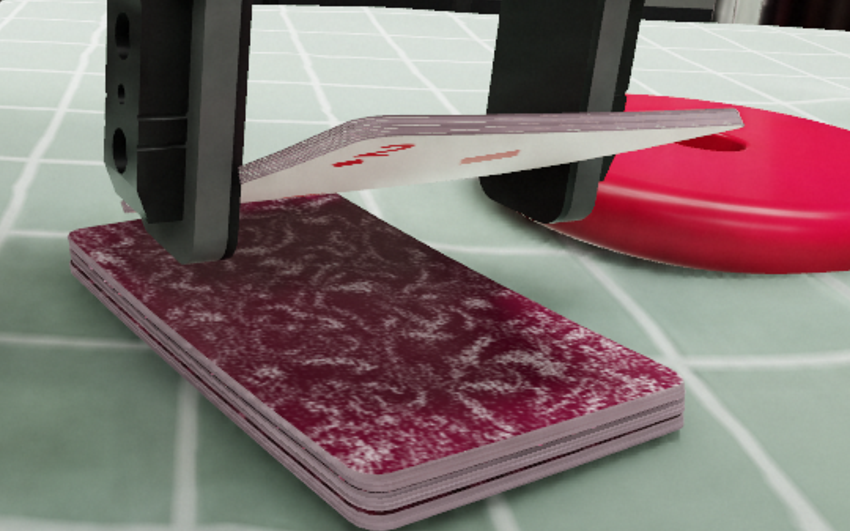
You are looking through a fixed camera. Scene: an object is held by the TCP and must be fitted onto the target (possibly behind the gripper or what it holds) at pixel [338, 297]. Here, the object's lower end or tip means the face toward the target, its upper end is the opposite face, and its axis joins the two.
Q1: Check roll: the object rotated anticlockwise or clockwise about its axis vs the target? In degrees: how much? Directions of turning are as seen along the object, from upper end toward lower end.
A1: 6° clockwise
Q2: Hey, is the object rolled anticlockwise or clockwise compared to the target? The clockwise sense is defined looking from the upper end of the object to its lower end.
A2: Clockwise
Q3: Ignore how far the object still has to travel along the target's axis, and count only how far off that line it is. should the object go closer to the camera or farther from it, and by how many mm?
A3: closer to the camera, 3 mm
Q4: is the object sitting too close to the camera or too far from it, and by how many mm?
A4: too far from the camera, 3 mm
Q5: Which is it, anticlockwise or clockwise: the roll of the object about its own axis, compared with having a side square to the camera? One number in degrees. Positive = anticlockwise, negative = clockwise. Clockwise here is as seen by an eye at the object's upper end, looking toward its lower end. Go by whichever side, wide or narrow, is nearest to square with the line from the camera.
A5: 32
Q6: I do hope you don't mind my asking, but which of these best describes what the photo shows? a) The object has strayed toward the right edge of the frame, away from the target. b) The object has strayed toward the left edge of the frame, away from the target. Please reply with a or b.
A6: a
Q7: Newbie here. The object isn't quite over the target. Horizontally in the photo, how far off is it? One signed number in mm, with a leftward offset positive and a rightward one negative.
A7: -5 mm
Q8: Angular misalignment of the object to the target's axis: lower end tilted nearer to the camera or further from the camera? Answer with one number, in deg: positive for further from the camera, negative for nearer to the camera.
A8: -21
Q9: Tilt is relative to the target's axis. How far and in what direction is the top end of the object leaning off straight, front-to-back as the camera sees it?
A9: 21° away from the camera
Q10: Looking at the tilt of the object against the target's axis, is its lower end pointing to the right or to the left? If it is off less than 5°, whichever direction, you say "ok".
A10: Right
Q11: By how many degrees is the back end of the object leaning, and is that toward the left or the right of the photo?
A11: 12°, toward the left.
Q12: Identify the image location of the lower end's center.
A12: (382,182)
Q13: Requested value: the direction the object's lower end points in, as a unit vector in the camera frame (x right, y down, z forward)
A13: [0.10, 0.99, -0.07]
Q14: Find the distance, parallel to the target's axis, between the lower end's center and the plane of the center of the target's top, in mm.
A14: 19 mm
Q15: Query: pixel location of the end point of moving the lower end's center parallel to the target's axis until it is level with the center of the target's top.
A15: (371,292)
